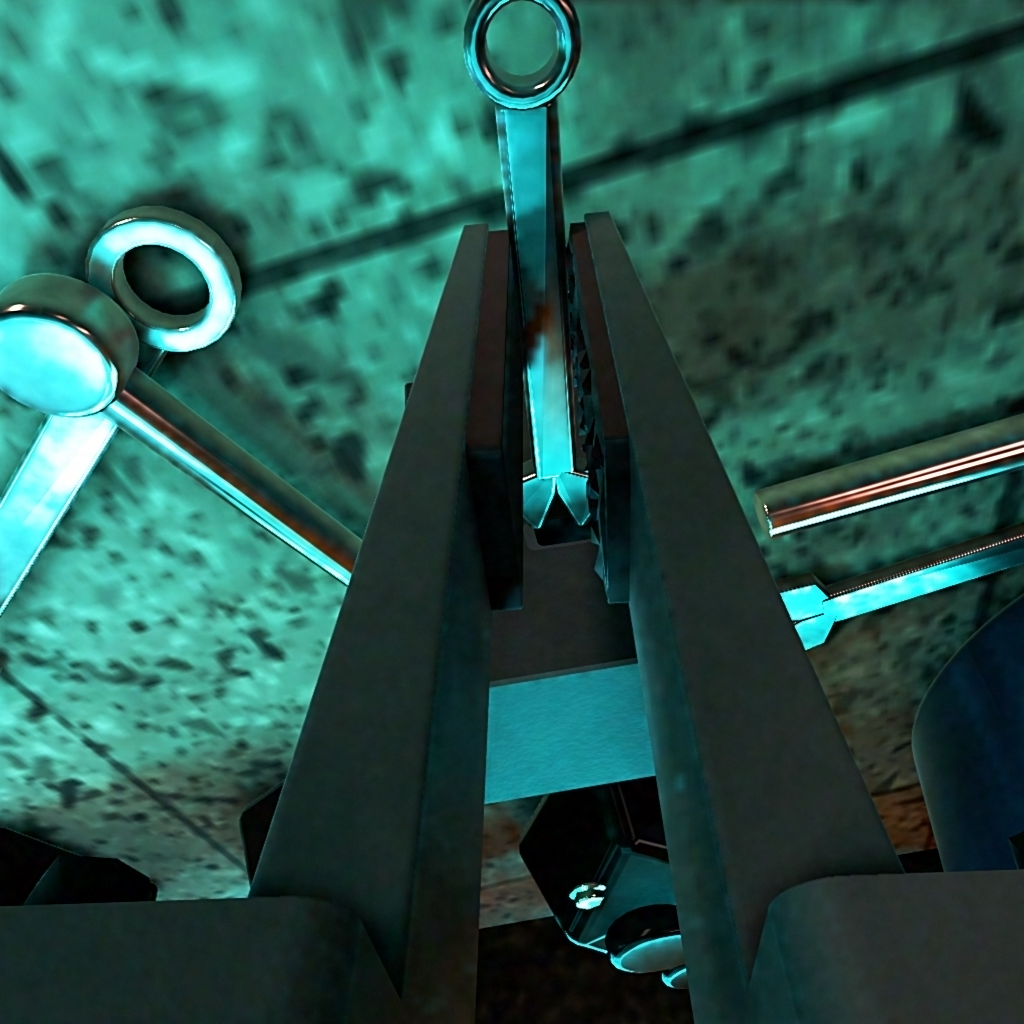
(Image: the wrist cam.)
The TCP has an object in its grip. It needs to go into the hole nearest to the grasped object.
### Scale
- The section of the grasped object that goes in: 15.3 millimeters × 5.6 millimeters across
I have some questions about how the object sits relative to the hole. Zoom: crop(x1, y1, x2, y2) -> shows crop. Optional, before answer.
crop(350, 220, 780, 650)
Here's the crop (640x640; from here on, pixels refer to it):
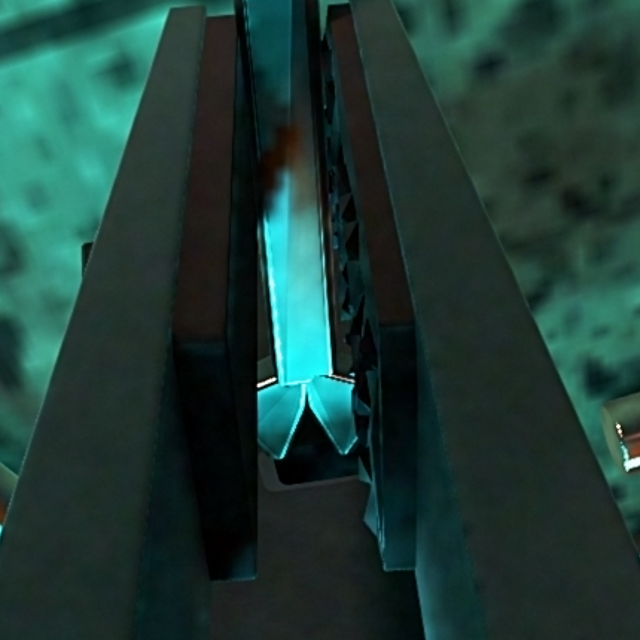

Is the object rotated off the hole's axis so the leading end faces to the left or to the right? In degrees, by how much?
0°

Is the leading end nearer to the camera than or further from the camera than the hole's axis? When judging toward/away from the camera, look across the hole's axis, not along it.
further

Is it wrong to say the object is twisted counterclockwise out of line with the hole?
Yes

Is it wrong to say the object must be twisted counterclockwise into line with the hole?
No

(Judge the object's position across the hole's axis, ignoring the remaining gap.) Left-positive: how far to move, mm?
-4 mm

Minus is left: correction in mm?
4 mm

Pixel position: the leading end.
(310, 446)

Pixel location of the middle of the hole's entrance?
(343, 457)

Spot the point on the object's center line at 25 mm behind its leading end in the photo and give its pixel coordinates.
(296, 272)

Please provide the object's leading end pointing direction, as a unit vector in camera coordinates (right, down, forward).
[0.10, 0.74, 0.67]

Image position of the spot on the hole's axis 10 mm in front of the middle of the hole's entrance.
(339, 392)

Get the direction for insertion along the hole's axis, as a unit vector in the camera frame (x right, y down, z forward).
[0.11, 0.75, 0.66]

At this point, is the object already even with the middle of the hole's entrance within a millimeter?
yes

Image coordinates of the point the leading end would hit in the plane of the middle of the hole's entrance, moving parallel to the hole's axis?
(311, 450)
